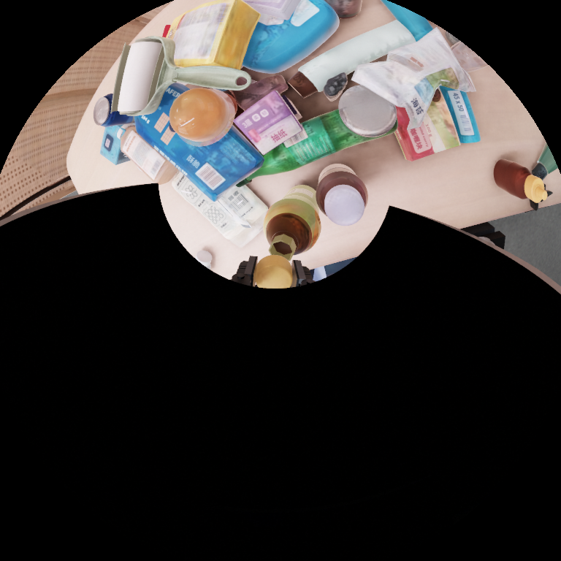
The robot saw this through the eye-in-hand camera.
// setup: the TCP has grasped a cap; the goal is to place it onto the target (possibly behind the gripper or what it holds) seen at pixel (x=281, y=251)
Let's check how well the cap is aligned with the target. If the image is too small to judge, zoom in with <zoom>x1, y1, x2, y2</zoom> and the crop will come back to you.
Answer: <zoom>240, 210, 340, 310</zoom>
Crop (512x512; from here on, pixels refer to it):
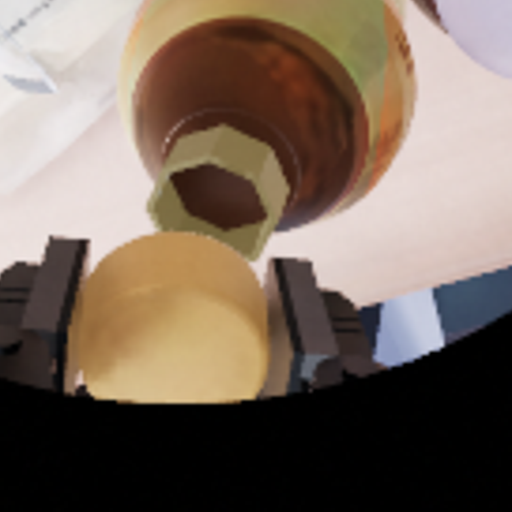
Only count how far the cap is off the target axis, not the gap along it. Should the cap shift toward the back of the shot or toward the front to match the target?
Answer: Toward the front
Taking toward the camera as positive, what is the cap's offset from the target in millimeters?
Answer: -1.6 mm
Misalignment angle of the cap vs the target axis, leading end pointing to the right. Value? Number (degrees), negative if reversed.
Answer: -13
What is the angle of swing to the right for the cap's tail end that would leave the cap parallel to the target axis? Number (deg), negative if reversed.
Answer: -13
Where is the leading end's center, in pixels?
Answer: (173, 305)
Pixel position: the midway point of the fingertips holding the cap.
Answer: (174, 314)
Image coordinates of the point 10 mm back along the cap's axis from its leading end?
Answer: (173, 341)
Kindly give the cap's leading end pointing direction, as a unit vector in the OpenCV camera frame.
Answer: [-0.01, -0.63, 0.78]
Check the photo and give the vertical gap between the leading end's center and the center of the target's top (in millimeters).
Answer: 27.8
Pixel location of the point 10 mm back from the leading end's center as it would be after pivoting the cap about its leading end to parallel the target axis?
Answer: (158, 340)
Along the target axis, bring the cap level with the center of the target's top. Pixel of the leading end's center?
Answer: (209, 222)
